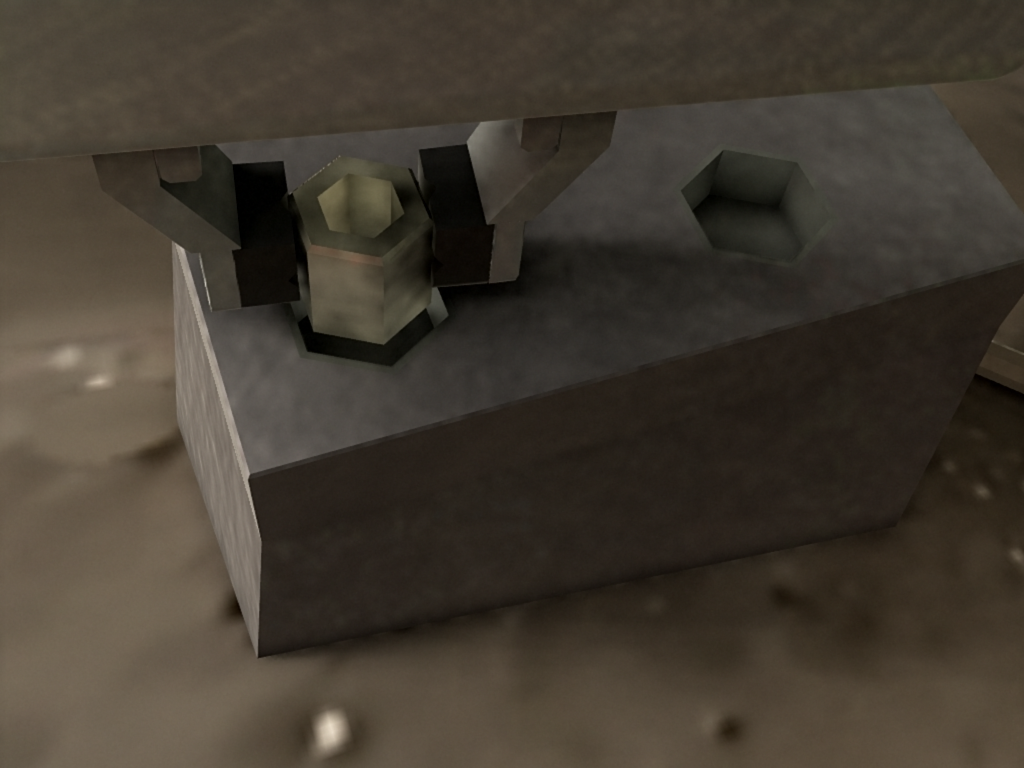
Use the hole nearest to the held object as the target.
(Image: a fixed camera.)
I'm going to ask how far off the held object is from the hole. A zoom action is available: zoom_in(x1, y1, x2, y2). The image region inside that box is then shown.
zoom_in(170, 90, 500, 420)
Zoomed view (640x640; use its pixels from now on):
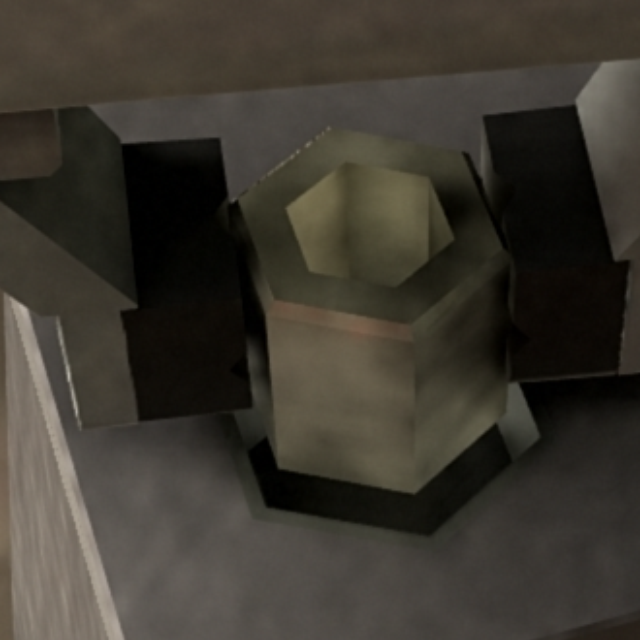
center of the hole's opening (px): (381, 408)
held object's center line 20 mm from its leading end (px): (370, 239)
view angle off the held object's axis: 37°
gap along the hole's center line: 0.6 mm
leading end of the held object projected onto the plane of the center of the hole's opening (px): (374, 391)
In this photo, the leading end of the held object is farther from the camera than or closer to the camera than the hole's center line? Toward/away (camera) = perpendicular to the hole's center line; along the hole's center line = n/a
farther
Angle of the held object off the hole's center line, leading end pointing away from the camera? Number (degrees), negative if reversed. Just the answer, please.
-1
